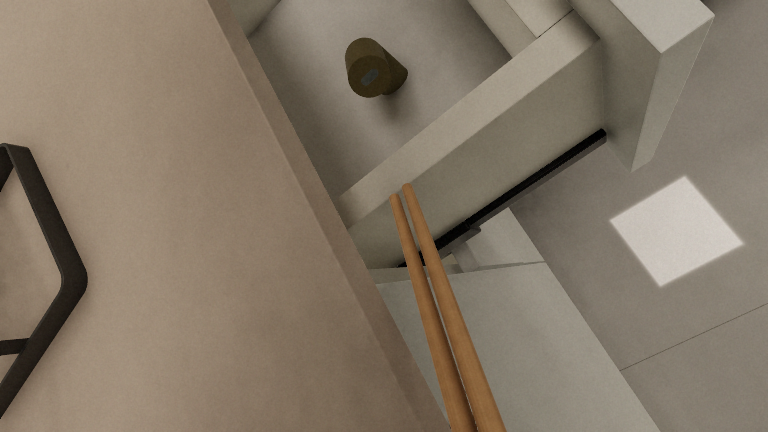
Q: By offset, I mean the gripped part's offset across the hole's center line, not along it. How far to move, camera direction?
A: 2 mm away from the camera.

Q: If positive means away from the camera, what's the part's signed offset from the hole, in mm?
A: -2 mm

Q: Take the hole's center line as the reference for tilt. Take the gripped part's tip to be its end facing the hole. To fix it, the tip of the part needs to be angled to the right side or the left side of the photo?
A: It needs to be angled to the right side.
